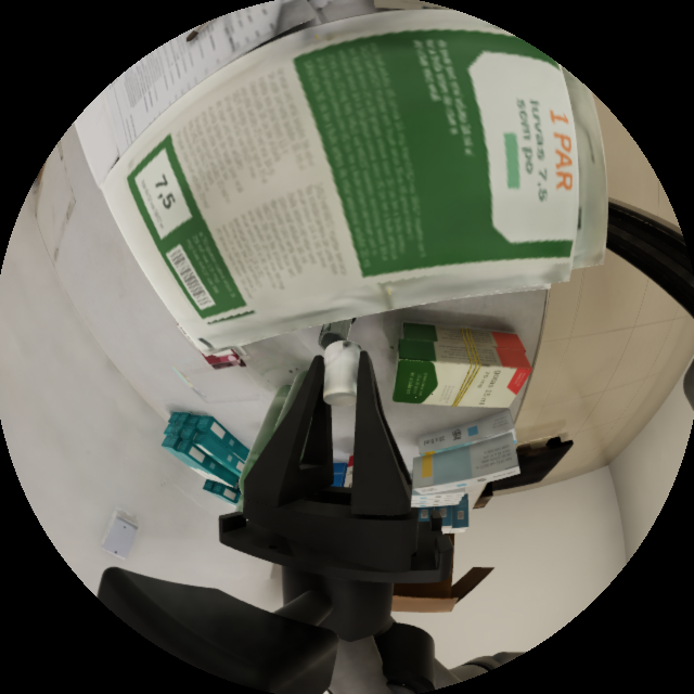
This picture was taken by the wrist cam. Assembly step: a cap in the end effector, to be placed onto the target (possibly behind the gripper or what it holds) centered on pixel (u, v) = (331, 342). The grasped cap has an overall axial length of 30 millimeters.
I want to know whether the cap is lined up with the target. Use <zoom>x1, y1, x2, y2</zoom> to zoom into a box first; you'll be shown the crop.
<zoom>300, 280, 430, 410</zoom>
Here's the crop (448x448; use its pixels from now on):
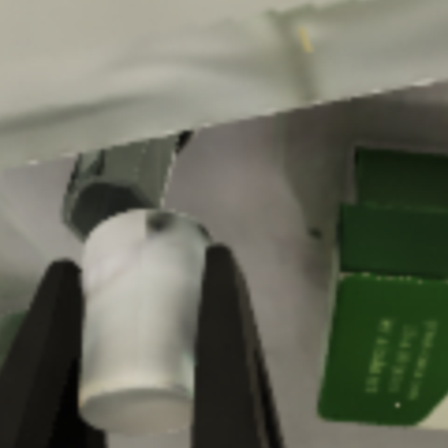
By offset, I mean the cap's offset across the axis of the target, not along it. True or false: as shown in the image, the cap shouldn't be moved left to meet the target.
False
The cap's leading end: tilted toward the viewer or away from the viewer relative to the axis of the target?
Toward
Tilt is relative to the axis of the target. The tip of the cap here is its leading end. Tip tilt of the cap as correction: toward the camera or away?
As correction, the tip should be tilted 11° away from the camera.
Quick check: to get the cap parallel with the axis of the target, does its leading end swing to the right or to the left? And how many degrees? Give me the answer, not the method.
10 deg right
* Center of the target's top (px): (108, 216)
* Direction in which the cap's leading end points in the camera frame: [0.05, -0.80, 0.60]
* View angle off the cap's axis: 54 deg
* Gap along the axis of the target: 6 mm
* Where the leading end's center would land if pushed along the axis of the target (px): (155, 223)
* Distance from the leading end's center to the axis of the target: 8 mm
